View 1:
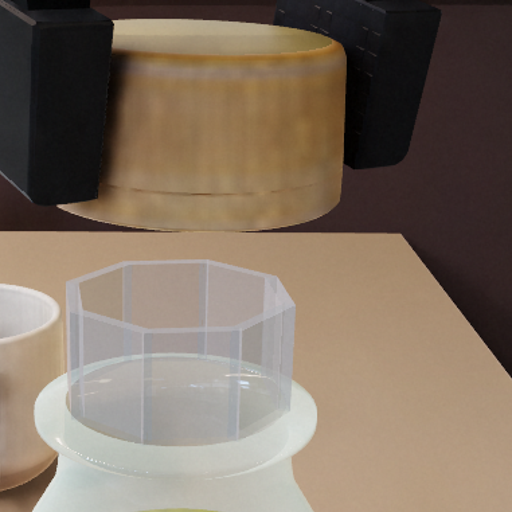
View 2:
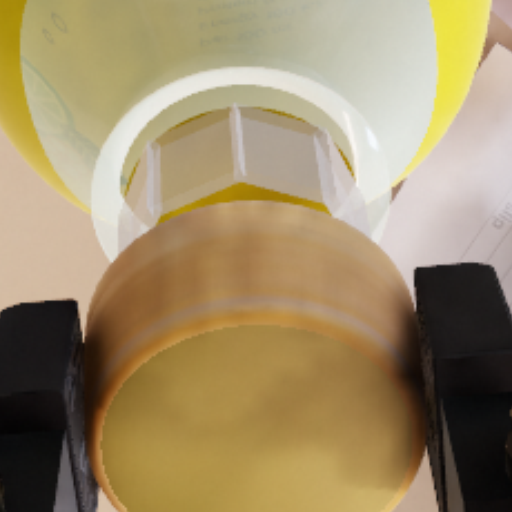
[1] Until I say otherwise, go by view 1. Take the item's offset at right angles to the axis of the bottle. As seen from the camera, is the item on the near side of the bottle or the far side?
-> near
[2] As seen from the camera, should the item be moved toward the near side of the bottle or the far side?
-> far
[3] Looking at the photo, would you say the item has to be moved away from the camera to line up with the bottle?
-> Yes
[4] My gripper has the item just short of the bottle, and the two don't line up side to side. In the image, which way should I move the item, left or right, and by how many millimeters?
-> Left, 1 mm
